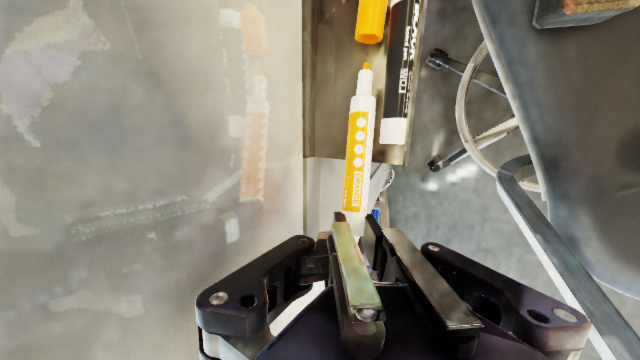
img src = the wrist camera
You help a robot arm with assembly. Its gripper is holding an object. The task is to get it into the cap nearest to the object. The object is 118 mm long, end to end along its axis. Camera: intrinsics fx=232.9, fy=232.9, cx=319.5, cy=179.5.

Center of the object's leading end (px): [366, 62]
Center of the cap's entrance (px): [368, 38]
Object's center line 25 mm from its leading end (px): [363, 98]
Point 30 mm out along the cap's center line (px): [361, 87]
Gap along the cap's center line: 13 mm
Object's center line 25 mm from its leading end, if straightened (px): [361, 100]
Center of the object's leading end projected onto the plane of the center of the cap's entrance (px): [369, 41]

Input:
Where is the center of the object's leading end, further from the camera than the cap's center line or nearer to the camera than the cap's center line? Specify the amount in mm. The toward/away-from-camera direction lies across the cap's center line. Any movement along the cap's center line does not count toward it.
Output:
5 mm further

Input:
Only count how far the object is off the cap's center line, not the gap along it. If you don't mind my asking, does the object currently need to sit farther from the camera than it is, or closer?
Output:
closer

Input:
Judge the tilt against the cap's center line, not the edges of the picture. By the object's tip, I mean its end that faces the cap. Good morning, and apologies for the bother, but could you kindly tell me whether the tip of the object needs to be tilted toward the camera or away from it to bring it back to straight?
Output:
Toward

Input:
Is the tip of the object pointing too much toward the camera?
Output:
No

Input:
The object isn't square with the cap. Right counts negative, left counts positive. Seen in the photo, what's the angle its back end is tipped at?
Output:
-3°

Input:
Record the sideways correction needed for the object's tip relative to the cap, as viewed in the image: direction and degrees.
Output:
Right, 3°
